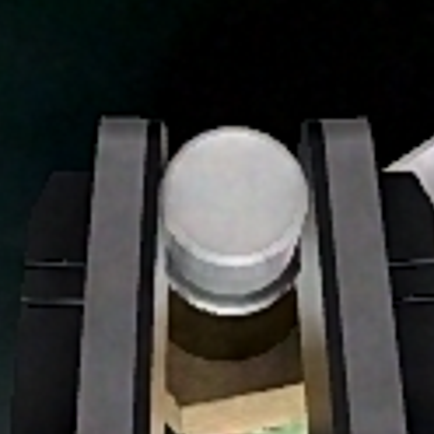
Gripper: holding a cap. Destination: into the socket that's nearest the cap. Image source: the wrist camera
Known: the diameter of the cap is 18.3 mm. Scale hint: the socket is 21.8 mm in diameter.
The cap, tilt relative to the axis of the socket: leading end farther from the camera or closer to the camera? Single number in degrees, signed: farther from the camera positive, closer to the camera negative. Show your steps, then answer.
If it were straight, the cap would be seen about 23° from end-on
It's seen about 15° from end-on
Its rear end leans 23 - 15 = 8° closer to the camera, so its leading end points farther from the camera
Final answer: 8
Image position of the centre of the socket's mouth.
x=225, y=283
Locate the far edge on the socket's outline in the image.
x=230, y=209
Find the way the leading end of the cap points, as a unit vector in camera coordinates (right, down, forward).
[-0.08, 0.48, 0.87]
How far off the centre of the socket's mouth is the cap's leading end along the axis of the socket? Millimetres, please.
14.2 mm
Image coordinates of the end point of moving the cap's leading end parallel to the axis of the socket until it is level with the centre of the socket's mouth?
x=228, y=281
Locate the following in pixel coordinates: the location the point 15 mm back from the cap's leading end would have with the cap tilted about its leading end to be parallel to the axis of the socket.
x=234, y=187
